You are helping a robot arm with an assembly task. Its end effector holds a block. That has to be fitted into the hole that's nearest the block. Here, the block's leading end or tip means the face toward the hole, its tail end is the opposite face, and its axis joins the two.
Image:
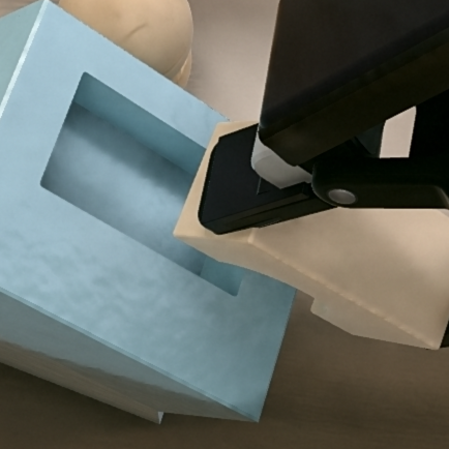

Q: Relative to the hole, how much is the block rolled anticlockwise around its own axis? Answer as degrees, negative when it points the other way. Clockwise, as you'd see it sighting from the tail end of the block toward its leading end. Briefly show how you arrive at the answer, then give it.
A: Across its leading end, its midline runs from (265, 288) to (307, 177)
Matched to the hole, that would run from (264, 287) to (307, 178)
So it's rolled about 1° anticlockwise
Answer: 1
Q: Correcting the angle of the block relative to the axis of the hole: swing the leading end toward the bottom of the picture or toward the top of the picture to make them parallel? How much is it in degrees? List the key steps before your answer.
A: Leading end at (286, 232)
20 mm back along its center line: (342, 236)
If it were straight, that would be at (346, 226)
The difference has a component of 9.4 px toward the bottom of the picture
At about 4.41 px/mm, that's 9.4 / 4.41 = 2.1 mm
Its tail end leans asin(2.1 / 20) = 6° that way, so its leading end points toward the top of the picture
Answer: 6° down
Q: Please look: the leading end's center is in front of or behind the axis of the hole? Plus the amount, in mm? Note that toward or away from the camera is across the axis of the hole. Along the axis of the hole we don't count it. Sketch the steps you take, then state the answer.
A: Leading end at (286, 232), hole at (162, 187)
Gap along the axis ≈ 13.0 mm
Pushed straight in, it lands at (251, 235)
Its miss has a component of 82.0 px away from the viewer
Scale that way ≈ 3.17 px/mm
Offset = 82.0 / 3.17 = 25.9 mm
Answer: 25.9 mm behind
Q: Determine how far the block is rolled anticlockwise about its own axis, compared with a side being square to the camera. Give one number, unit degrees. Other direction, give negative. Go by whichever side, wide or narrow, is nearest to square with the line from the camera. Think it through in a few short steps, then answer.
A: Across its leading end, its midline runs from (265, 288) to (307, 177)
Square to the camera, that would run from (282, 292) to (290, 172)
So it's rolled about 21° clockwise
Answer: -21
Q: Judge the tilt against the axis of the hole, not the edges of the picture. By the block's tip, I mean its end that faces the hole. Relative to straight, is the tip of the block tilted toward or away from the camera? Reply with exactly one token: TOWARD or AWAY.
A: AWAY
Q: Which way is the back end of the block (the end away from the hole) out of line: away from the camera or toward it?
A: Toward it
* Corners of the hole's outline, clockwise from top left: (83, 70), (270, 189), (236, 297), (38, 185)
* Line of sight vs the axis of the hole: 37°
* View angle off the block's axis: 39°
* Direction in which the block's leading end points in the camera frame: [-0.50, 0.01, 0.86]
